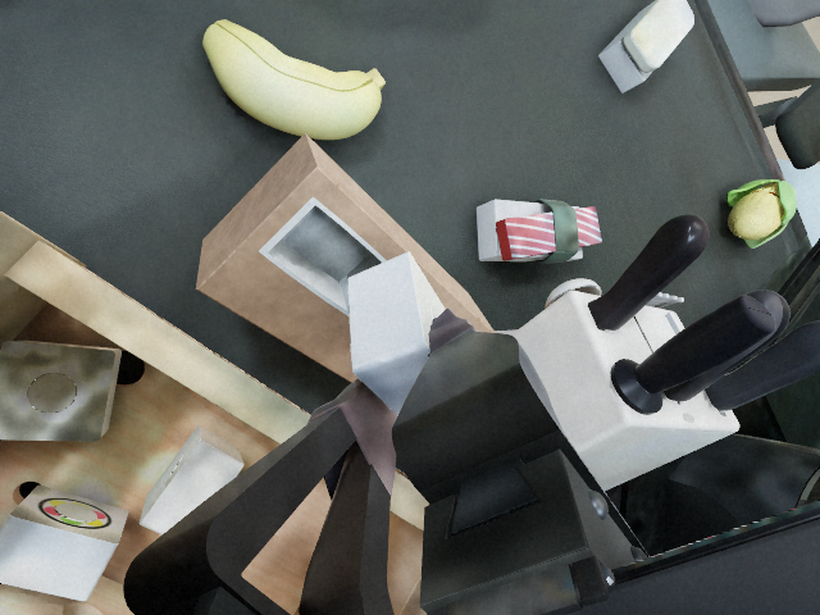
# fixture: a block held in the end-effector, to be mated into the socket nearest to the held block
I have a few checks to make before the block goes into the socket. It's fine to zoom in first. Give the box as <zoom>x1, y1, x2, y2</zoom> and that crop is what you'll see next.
<zoom>160, 60, 580, 480</zoom>
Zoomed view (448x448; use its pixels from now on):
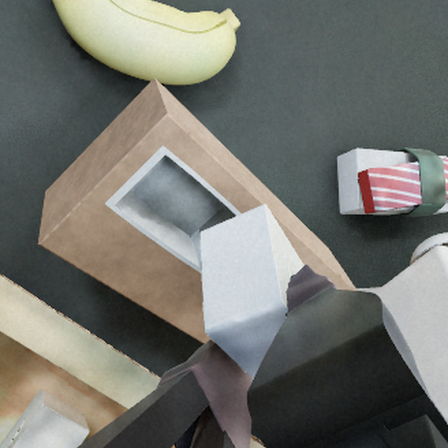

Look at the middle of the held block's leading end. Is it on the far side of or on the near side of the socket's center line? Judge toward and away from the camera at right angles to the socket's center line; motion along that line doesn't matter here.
far side

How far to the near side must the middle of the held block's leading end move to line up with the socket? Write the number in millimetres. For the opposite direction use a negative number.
5.8

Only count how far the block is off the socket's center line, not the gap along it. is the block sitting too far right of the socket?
yes

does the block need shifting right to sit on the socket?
no

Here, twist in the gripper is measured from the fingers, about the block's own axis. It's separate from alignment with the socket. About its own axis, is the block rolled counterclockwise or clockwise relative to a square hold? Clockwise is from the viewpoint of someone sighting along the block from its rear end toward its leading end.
clockwise

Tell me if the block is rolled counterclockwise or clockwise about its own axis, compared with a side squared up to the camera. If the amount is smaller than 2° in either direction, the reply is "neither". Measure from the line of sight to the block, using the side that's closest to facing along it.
counterclockwise

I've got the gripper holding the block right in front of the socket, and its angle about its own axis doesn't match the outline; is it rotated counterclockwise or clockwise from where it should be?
It's rotated 13.0° clockwise from where it should be.

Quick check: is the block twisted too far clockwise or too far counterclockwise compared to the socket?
clockwise

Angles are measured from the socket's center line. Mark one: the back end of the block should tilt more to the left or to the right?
right

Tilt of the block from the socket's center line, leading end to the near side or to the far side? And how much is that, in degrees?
near side, 8.0°

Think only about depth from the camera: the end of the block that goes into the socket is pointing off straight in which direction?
Toward the camera

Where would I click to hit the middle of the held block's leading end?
(258, 253)

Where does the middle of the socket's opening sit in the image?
(184, 215)

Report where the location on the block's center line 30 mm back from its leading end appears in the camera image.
(270, 331)

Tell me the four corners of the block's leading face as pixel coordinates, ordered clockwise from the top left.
(199, 229), (264, 201), (310, 275), (254, 296)

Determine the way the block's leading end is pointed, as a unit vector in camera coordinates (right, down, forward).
[-0.12, -0.73, 0.68]

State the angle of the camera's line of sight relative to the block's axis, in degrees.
46.2°

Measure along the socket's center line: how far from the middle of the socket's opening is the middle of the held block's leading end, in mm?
28.3 mm

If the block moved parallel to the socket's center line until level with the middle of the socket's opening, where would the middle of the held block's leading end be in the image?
(237, 210)

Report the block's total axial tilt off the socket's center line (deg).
13.8°
